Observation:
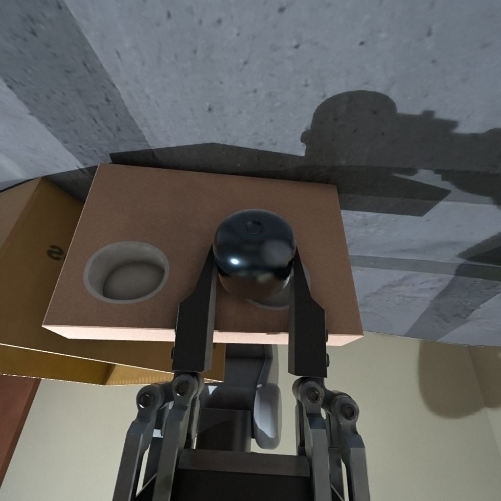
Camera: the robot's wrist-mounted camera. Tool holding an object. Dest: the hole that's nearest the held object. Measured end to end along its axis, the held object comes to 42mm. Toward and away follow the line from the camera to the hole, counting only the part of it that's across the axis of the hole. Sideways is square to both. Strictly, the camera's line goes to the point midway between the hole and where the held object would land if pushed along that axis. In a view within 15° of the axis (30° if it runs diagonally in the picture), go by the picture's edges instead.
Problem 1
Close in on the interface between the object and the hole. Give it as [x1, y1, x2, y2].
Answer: [150, 200, 330, 380]
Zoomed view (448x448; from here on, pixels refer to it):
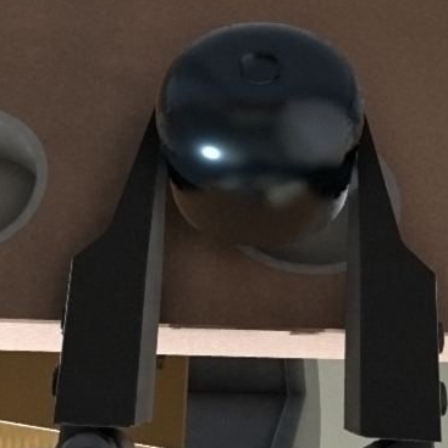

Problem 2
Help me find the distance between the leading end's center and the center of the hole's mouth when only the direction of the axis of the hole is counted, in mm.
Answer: 8

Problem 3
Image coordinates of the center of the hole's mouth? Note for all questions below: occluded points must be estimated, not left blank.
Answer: [307, 195]

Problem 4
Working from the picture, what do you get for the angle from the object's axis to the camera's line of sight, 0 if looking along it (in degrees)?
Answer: 25

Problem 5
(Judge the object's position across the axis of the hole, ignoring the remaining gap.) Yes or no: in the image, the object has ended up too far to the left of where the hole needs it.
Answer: Yes

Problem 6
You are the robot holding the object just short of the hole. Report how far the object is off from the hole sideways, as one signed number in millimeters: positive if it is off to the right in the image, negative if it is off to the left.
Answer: -11 mm

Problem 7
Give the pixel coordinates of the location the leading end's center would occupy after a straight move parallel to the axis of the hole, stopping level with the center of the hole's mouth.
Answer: [254, 191]

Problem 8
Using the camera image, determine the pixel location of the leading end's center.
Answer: [259, 177]

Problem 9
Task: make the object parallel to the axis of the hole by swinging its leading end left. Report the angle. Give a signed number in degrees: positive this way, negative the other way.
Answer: 8

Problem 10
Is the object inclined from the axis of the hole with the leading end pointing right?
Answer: Yes
